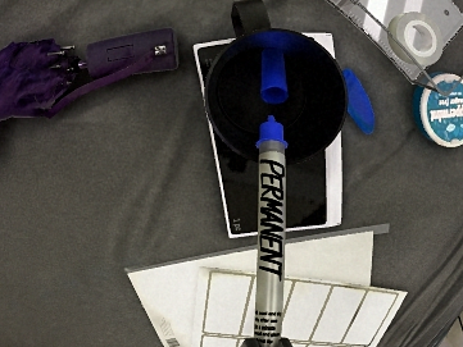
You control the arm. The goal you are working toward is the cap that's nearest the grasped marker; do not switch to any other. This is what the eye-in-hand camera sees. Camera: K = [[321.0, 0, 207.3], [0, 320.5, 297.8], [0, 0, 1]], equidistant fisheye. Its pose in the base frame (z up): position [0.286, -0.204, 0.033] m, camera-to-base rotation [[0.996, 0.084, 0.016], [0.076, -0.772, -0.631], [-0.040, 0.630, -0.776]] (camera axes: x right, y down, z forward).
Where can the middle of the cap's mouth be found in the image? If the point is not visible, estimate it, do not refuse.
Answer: x=274, y=95
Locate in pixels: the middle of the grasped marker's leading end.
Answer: x=271, y=115
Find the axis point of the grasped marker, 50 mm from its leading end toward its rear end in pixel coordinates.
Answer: x=272, y=195
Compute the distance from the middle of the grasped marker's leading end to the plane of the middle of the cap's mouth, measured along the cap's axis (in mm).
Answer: 28 mm
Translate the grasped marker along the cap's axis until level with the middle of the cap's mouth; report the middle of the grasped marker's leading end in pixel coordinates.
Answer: x=270, y=84
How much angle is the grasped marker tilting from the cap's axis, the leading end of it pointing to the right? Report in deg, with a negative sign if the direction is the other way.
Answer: 0
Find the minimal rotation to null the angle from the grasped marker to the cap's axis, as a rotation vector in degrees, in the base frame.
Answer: [-11, -2, -2]
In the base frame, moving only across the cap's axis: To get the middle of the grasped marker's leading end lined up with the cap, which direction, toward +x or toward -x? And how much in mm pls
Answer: +x, 5 mm
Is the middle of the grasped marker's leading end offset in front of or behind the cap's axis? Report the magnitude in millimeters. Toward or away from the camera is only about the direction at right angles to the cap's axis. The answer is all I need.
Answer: in front, 10 mm
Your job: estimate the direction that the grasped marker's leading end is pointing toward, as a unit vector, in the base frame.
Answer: [-0.04, 0.80, -0.60]
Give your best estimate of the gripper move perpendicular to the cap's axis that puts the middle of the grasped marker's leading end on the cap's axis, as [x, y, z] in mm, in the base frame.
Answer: [4.6, -6.9, -6.3]
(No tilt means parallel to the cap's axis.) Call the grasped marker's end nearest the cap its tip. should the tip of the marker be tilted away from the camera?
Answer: yes
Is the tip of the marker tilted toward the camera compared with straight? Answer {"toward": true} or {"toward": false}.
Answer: {"toward": true}
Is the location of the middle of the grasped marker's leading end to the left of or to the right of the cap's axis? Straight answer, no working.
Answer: left
